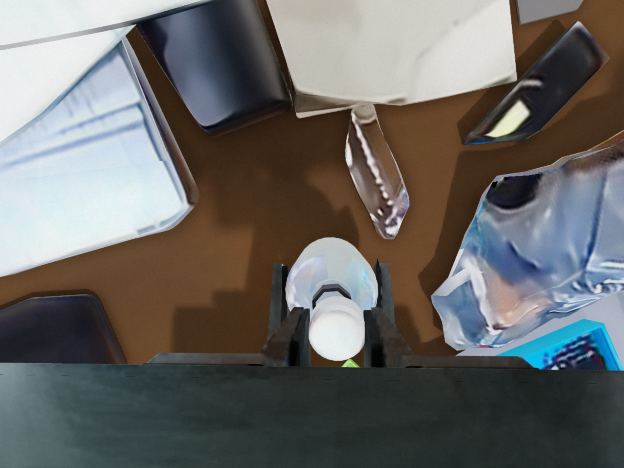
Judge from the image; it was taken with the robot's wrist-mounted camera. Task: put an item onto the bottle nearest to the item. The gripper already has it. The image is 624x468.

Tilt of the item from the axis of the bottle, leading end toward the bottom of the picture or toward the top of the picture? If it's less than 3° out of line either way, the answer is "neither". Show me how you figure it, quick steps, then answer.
Leading end at (337, 322)
10 mm back along its center line: (337, 332)
If it were straight, that would be at (337, 329)
The difference has a component of 2.2 px toward the bottom of the picture
At about 2.62 px/mm, that's 2.2 / 2.62 = 0.8 mm
Its tail end leans asin(0.8 / 10) = 5° that way, so its leading end points toward the top of the picture
Answer: up

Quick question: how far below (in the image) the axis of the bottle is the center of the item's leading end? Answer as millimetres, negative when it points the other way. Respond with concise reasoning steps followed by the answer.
Leading end at (337, 322), bottle at (332, 307)
Gap along the axis ≈ 2.6 mm
Pushed straight on, it lands at (337, 320)
Its miss has a component of 13.5 px toward the bottom of the picture
Scale that way ≈ 2.42 px/mm
Offset = 13.5 / 2.42 = 5.6 mm
Answer: 5.6
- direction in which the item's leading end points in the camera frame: [0.06, -0.13, 0.99]
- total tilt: 5°
